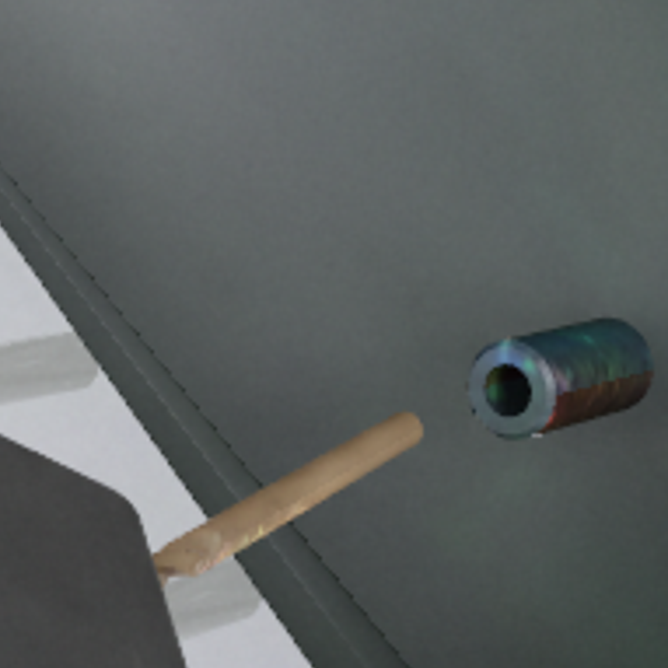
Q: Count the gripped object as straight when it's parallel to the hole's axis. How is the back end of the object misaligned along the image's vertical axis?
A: Tilted down

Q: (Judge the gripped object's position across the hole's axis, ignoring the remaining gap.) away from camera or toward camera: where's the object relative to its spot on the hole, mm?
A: away from camera, 5 mm

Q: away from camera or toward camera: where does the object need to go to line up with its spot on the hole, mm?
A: toward camera, 5 mm

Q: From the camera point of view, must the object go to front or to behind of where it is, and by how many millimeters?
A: To front, 5 mm

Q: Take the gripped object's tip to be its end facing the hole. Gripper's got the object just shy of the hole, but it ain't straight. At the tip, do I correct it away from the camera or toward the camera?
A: Toward

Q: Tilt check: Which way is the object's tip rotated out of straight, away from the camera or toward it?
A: The tip is rotated 6° away from the camera.

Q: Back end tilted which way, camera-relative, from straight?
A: Toward the camera.

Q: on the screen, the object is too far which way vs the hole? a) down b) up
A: a

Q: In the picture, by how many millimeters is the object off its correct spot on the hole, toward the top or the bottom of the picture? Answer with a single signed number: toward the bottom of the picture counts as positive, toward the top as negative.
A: +1 mm

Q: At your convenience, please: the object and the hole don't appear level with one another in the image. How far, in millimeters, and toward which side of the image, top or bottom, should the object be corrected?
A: Toward the top, 1 mm
